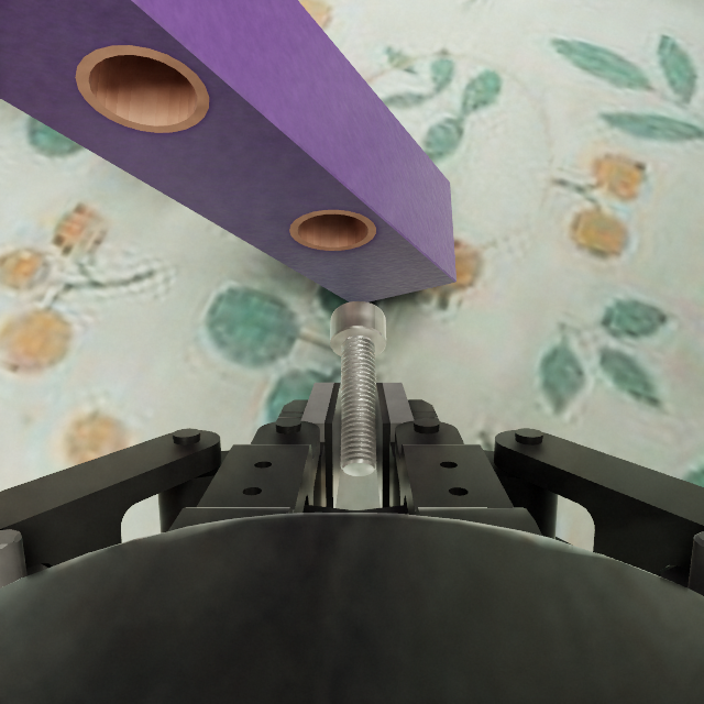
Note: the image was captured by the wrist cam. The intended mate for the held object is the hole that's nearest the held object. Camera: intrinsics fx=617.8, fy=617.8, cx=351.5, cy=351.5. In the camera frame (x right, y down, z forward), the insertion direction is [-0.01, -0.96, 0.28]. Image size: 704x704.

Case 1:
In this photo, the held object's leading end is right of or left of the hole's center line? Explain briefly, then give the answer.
Leading end at [358, 317], hole at [333, 231]
Gap along the axis ≈ 22.1 mm
Pushed straight in, it lands at [357, 251]
Its miss has a component of 23.8 px right
Scale that way ≈ 3.28 px/mm
Offset = 23.8 / 3.28 = 7.3 mm
Answer: Right
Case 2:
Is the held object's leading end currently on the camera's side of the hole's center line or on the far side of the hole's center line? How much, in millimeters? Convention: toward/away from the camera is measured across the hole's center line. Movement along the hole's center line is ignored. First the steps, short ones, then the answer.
Leading end at [358, 317], hole at [333, 231]
Gap along the axis ≈ 22.1 mm
Pushed straight in, it lands at [357, 251]
Its miss has a component of 20.3 px away from the camera
Scale that way ≈ 1.49 px/mm
Offset = 20.3 / 1.49 = 13.6 mm
Answer: Far side, 13.6 mm
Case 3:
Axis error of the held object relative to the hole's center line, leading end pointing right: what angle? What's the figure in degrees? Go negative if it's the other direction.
1
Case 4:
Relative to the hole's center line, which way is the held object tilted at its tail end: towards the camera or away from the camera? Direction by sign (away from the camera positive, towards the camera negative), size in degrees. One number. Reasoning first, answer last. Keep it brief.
If it were straight, the held object would be seen about 70° from end-on
It's seen about 50° from end-on
Its tail end leans 70 - 50 = 20° towards the camera, so its leading end points away from the camera
Answer: -20
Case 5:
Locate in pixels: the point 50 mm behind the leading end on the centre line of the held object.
[358, 467]
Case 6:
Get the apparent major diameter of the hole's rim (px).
71 px
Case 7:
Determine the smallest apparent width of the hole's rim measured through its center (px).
33 px
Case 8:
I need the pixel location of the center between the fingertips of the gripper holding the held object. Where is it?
[358, 427]
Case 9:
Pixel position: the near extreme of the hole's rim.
[332, 213]
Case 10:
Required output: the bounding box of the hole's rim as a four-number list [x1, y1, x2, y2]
[297, 214, 368, 247]
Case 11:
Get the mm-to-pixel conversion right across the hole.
3.4
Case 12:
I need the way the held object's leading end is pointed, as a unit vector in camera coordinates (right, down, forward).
[0.00, -0.80, 0.60]
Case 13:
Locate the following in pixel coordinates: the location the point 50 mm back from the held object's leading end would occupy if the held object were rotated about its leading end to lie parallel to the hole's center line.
[360, 485]
